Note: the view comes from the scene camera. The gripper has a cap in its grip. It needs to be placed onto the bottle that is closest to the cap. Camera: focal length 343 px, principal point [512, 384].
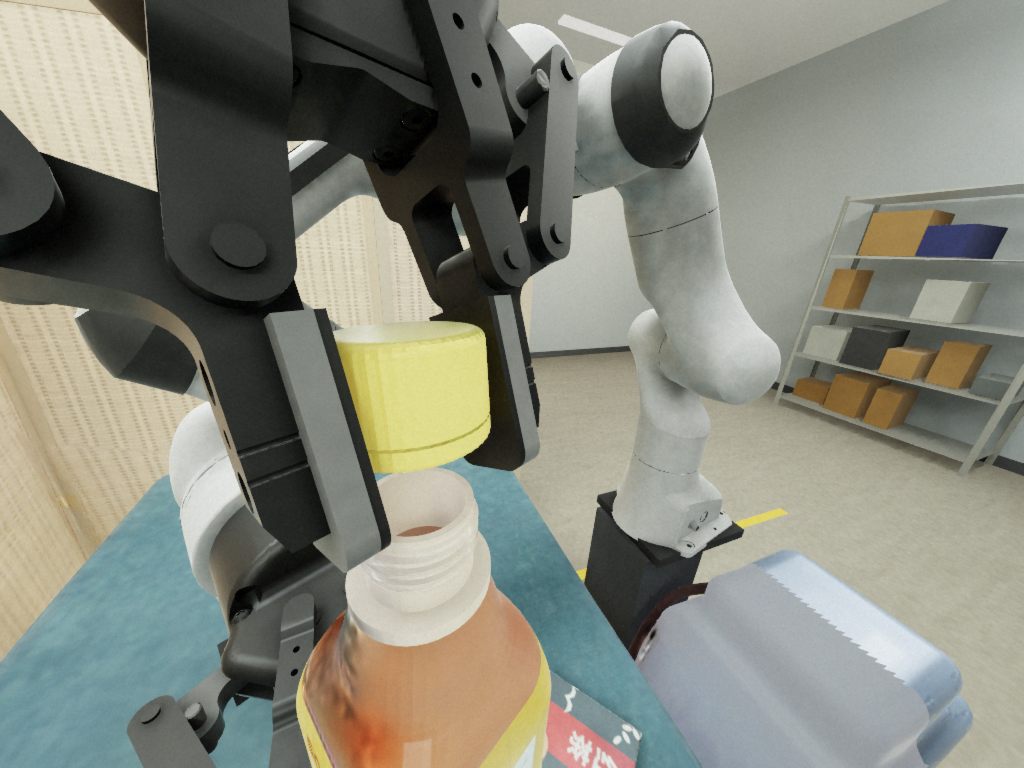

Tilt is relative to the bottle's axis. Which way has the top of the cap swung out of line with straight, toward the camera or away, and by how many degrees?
Away from the camera, 5°
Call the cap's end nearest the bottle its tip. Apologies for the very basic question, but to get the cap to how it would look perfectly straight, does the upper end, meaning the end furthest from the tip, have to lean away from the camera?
No
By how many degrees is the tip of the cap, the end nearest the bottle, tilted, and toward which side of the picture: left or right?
3° to the right
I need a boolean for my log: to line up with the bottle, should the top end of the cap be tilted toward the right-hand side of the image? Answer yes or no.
yes
